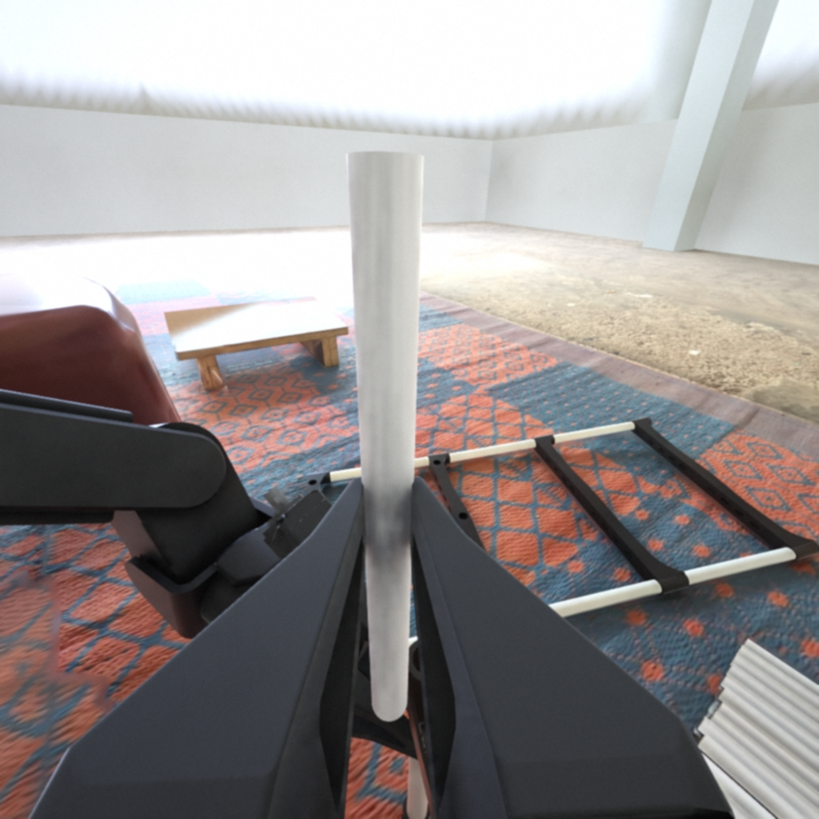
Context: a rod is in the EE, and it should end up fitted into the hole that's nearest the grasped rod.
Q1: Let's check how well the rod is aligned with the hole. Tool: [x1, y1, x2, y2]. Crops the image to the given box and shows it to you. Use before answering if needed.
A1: [230, 559, 490, 819]
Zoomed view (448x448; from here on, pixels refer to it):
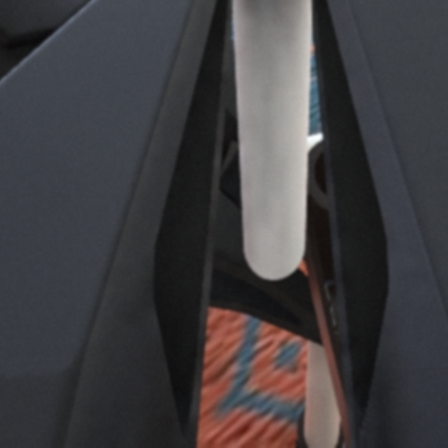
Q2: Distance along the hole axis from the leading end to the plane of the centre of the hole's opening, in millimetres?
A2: 11.8 mm
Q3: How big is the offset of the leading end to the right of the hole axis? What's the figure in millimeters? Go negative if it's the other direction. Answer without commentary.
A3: -15.1
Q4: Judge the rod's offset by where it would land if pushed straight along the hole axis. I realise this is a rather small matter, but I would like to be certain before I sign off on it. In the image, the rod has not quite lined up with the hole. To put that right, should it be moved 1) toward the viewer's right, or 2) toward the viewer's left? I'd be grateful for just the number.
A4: 1
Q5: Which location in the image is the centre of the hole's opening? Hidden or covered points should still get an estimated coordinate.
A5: x=339, y=171
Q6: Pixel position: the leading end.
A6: x=274, y=244
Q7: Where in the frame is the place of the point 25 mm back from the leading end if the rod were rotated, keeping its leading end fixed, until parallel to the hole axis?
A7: x=273, y=182
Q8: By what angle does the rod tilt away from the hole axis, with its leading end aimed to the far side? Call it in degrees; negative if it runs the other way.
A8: -2
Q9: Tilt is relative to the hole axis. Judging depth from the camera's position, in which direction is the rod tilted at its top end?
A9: Away from the camera's position
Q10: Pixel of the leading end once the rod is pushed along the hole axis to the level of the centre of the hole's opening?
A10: x=275, y=270
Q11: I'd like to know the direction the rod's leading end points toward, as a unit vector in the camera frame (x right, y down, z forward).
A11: [-0.02, 0.88, 0.47]
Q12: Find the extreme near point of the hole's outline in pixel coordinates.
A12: x=340, y=200
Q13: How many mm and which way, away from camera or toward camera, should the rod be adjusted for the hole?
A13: 22.5 mm away from the camera.
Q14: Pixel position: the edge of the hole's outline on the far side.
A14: x=339, y=145
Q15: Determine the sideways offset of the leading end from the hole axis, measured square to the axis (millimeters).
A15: 27.1 mm
